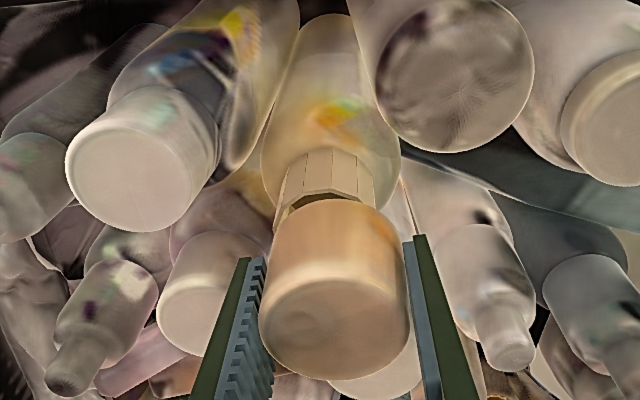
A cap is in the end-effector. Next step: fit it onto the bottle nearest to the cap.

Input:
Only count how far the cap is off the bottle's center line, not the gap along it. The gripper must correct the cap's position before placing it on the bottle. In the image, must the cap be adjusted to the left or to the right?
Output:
To the left
